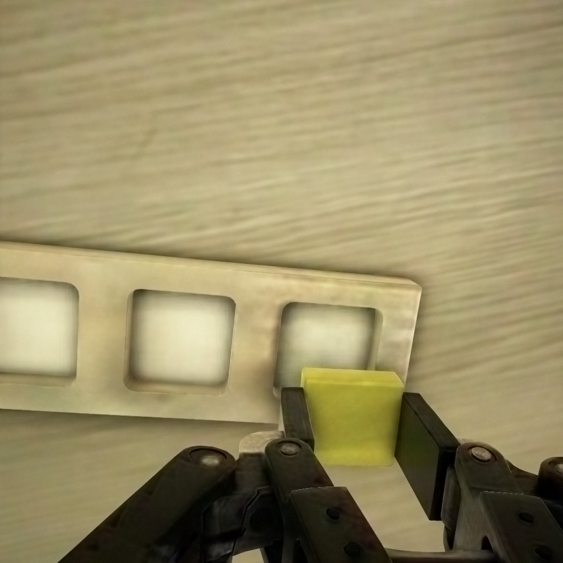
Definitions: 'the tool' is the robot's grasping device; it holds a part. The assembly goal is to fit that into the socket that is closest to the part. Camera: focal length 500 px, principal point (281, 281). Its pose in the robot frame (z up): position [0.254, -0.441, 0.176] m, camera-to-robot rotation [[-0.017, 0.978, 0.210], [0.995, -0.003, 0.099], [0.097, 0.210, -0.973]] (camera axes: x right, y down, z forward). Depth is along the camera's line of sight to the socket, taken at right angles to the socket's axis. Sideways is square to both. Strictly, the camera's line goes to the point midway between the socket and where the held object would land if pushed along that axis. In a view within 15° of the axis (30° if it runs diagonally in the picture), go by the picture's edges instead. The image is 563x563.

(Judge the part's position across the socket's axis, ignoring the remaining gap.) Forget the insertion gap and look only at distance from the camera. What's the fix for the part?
Move it toward the camera.
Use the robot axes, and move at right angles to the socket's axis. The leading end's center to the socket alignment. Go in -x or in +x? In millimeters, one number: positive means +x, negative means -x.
-16.6
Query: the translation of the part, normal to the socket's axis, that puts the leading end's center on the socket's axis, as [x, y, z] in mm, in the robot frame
[-16.6, -4.9, 0.0]
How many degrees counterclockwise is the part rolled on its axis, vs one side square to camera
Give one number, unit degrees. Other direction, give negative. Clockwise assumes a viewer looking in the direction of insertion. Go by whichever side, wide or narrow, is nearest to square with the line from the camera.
-26.1
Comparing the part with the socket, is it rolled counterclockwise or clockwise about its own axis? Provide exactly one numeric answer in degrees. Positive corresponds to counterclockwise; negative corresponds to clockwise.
+2.1
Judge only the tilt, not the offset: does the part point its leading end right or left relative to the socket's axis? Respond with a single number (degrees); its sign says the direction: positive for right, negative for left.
+1.8
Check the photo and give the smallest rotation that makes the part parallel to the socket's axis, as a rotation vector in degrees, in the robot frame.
[-2, 0, 0]
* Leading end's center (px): (344, 409)
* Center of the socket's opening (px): (327, 354)
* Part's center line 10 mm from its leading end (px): (350, 423)
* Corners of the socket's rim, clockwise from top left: (282, 300), (385, 309), (369, 406), (271, 400)
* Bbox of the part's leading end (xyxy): [294, 366, 395, 450]
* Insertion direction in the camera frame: [-0.10, -0.21, 0.97]
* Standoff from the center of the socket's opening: 7.8 mm
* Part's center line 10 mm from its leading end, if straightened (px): (351, 423)
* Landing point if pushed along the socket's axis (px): (339, 399)
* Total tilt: 1.9°
